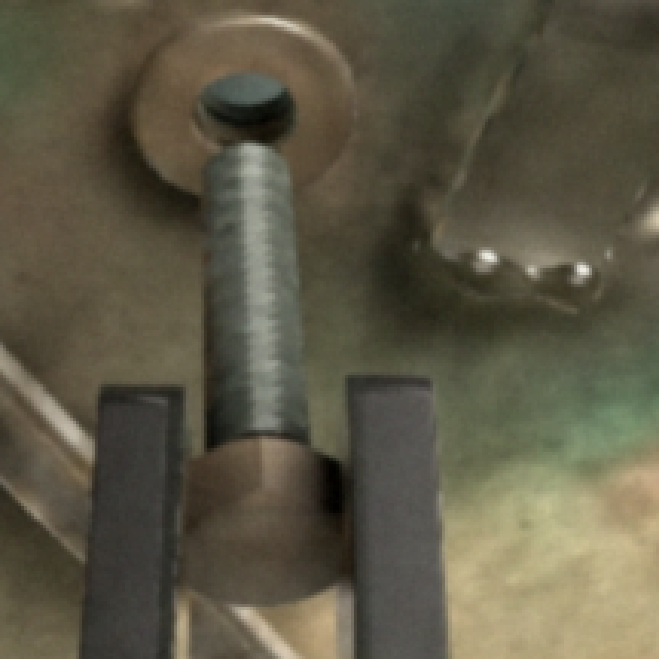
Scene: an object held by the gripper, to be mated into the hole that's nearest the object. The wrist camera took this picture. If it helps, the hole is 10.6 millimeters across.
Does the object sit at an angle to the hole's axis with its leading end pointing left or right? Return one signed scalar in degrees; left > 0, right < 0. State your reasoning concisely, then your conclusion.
Leading end at [245, 172]
30 mm back along its center line: [255, 399]
If it were straight, that would be at [262, 378]
The difference has a component of 8.8 px left
At about 11.52 px/mm, that's 8.8 / 11.52 = 0.8 mm
Its tail end leans asin(0.8 / 30) = 2° that way, so its leading end points right
Answer: -2

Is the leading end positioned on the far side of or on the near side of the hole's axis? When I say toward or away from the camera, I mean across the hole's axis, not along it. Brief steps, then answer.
Leading end at [245, 172], hole at [244, 116]
Gap along the axis ≈ 7.5 mm
Pushed straight in, it lands at [242, 131]
Its miss has a component of 13.9 px to the far side
Scale that way ≈ 7.81 px/mm
Offset = 13.9 / 7.81 = 1.8 mm
Answer: far side

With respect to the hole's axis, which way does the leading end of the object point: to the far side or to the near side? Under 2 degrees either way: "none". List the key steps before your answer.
Leading end at [245, 172]
30 mm back along its center line: [255, 399]
If it were straight, that would be at [262, 378]
The difference has a component of 21.8 px to the far side
At about 8.25 px/mm, that's 21.8 / 8.25 = 2.6 mm
Its tail end leans asin(2.6 / 30) = 5° that way, so its leading end points to the near side
Answer: near side
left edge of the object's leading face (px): [200, 175]
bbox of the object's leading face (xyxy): [201, 139, 289, 205]
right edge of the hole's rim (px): [297, 112]
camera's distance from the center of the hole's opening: 15.8 cm
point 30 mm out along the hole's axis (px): [260, 304]
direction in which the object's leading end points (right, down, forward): [-0.05, -0.68, 0.73]
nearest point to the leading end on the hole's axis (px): [247, 158]
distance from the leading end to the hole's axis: 1.8 mm
